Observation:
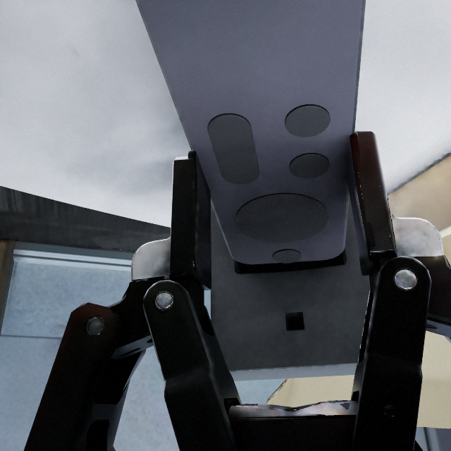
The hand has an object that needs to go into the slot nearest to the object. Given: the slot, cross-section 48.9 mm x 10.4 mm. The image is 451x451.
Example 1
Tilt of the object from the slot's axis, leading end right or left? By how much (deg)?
Left, 1°

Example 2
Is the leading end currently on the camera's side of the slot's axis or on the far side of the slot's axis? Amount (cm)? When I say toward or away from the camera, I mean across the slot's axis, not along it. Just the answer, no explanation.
Far side, 0.07 cm

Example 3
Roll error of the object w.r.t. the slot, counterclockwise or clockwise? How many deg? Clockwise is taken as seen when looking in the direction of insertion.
Clockwise, 2°

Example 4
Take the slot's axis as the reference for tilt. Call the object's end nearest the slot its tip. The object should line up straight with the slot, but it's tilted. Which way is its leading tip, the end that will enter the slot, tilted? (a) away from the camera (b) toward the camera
b

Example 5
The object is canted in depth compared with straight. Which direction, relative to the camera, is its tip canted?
Toward the camera

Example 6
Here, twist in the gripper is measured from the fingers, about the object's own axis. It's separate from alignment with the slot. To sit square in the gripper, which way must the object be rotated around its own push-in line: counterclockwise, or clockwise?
It must be rotated counterclockwise, by 2 degrees.

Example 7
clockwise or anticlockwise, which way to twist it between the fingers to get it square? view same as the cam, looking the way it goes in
anticlockwise
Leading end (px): (287, 255)
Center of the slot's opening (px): (289, 260)
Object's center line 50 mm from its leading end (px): (278, 189)
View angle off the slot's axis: 22°
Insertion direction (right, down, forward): [0.19, 0.44, 0.88]
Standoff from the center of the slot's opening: 0.39 cm
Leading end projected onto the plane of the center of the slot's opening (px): (288, 258)
